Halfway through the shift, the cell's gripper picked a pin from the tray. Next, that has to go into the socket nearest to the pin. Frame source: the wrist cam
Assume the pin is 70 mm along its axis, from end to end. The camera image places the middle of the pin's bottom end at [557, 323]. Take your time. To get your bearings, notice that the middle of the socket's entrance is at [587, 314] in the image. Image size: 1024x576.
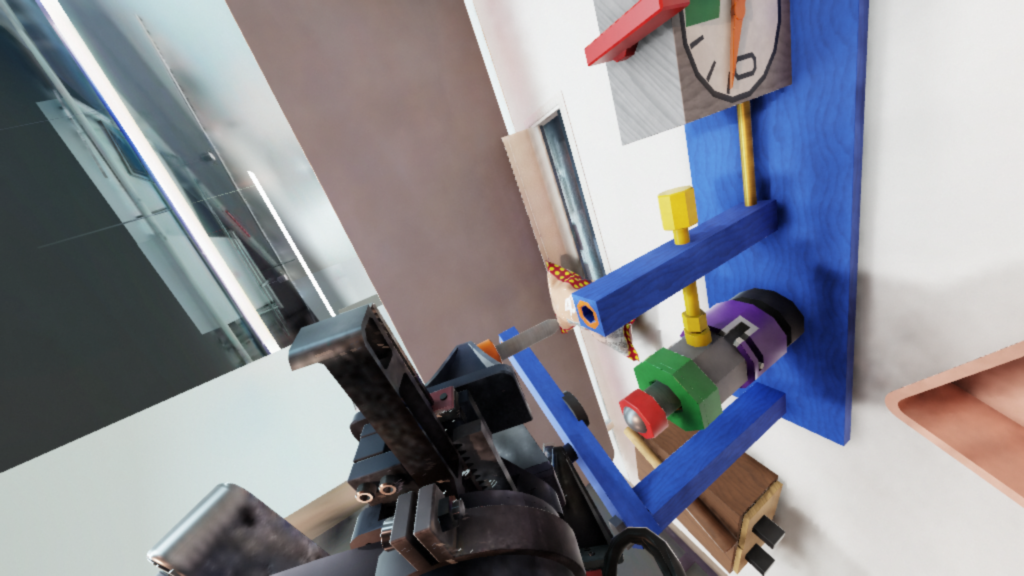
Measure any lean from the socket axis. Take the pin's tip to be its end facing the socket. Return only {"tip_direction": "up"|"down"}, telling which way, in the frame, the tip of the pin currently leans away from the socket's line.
{"tip_direction": "down"}

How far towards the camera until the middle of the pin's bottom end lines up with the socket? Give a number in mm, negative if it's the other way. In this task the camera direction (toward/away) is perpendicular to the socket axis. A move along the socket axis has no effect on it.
2.1

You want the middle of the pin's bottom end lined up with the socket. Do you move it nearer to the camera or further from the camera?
Nearer

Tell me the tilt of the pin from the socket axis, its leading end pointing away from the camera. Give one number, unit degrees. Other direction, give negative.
-2

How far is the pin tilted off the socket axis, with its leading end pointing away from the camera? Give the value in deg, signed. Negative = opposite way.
-2

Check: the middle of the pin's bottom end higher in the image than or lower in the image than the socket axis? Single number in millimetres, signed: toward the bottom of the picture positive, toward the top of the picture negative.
-4.8

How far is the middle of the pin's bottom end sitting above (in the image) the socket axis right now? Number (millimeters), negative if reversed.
4.8

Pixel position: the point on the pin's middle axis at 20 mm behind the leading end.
[530, 337]

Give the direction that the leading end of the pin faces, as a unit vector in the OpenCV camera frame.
[0.88, -0.40, 0.27]

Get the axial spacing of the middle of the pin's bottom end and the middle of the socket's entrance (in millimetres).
21.1

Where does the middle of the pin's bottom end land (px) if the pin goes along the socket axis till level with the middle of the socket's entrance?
[582, 309]
